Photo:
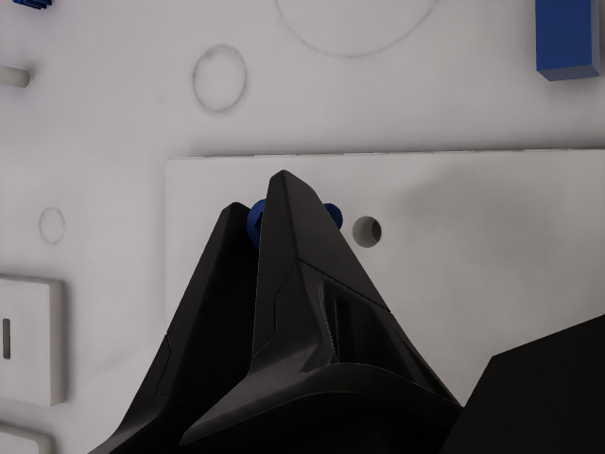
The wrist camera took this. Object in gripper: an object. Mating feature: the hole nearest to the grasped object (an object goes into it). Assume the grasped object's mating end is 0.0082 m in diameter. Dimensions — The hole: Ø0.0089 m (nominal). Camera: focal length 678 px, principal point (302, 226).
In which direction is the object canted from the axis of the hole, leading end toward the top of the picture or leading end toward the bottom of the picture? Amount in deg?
2° up
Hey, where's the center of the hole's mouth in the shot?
(366, 231)
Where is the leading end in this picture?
(329, 218)
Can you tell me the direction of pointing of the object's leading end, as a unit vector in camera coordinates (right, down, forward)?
[0.53, -0.07, 0.84]
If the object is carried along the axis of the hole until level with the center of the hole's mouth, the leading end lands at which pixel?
(364, 216)
